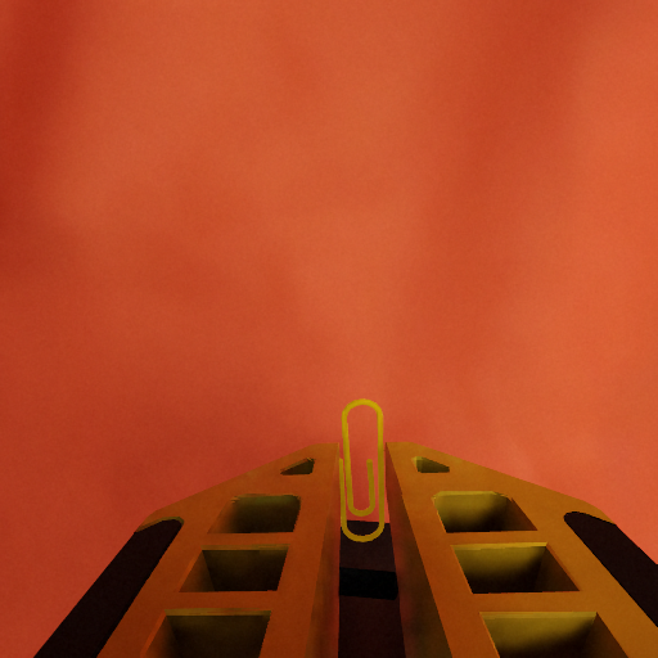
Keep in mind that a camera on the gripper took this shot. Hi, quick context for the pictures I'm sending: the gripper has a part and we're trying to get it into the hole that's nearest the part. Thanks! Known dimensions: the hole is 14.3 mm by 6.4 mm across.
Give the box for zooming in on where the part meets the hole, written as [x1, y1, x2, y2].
[250, 390, 490, 630]
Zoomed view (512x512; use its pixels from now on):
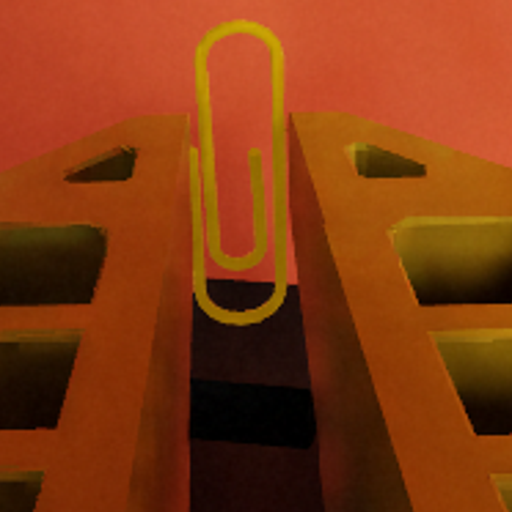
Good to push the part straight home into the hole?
Not yet. Tilt the part's rear end 8 degrees nearer to the camera, pivoting on its leading end. Twist it 9 degrees clockwise, as seen from its rear end. Shift the part 2 mm nearer to the camera. Then slide it straight in.
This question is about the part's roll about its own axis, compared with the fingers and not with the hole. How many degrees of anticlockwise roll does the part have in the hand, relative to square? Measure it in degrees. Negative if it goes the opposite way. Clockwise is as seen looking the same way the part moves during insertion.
2
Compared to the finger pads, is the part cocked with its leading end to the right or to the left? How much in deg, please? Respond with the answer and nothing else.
Right, 1 degree
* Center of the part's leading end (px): (242, 322)
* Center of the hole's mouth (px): (247, 412)
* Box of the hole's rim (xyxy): [174, 377, 318, 450]
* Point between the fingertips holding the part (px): (234, 154)
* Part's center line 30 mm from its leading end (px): (228, 69)
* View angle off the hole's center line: 30 degrees
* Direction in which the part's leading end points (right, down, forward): [0.07, 0.91, 0.41]
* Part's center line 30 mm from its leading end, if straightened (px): (230, 101)
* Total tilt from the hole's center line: 8 degrees
